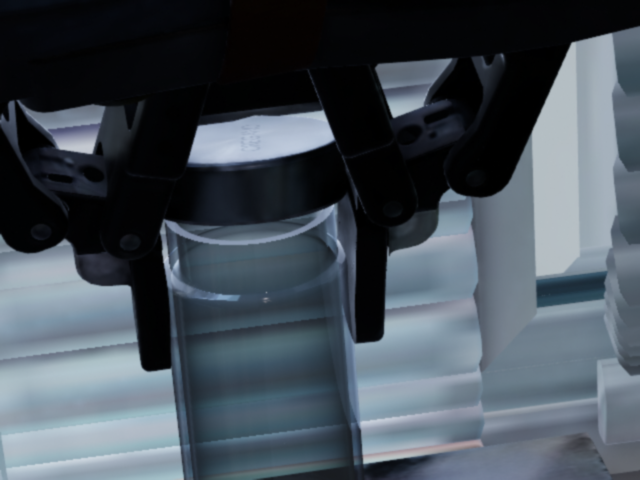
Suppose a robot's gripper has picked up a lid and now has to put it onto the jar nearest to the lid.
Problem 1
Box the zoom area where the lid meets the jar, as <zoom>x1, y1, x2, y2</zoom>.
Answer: <zoom>60, 80, 380, 400</zoom>
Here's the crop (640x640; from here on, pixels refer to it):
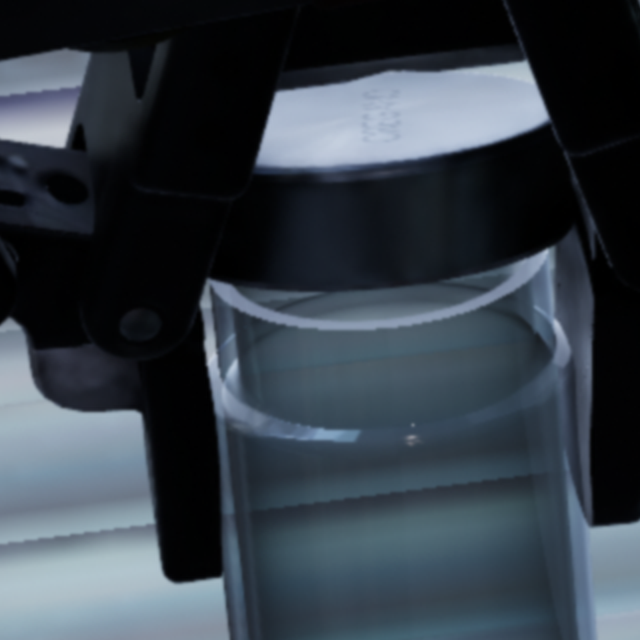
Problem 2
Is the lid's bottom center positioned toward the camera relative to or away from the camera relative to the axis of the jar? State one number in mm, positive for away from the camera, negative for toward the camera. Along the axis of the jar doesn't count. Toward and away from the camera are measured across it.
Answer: -3
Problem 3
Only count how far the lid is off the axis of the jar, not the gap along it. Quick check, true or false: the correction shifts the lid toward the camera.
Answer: False
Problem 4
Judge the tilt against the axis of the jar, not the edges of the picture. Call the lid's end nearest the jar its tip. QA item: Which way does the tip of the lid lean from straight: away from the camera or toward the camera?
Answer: The tip leans 9° toward the camera.
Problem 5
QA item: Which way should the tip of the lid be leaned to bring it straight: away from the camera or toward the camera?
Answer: The tip should be leaned 9° away from the camera.
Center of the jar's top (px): [378, 256]
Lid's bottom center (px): [377, 235]
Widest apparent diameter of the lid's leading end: 400 px
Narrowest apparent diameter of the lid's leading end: 104 px
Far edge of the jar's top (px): [372, 188]
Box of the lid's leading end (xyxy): [177, 183, 576, 293]
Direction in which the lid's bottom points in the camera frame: [0.08, 0.96, 0.28]
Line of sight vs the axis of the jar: 66°
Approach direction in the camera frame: [0.07, 0.90, 0.42]
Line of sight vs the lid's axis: 75°
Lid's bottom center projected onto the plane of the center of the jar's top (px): [380, 268]
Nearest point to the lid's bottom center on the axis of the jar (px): [375, 223]
